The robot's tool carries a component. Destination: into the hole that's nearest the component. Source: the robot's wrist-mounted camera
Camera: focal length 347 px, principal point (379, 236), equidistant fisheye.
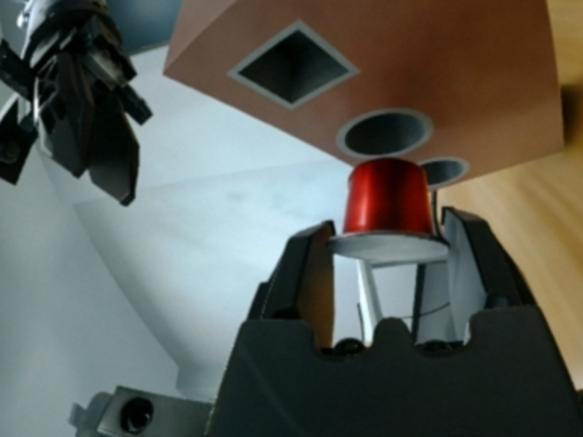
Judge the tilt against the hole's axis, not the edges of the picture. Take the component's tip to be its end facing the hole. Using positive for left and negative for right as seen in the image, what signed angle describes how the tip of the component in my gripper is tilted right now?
-9.7°
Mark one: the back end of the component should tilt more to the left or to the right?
right
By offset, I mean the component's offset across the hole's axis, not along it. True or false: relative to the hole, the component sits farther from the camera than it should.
False
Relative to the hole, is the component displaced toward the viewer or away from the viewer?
Toward the viewer
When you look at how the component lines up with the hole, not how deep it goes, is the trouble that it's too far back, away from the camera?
No
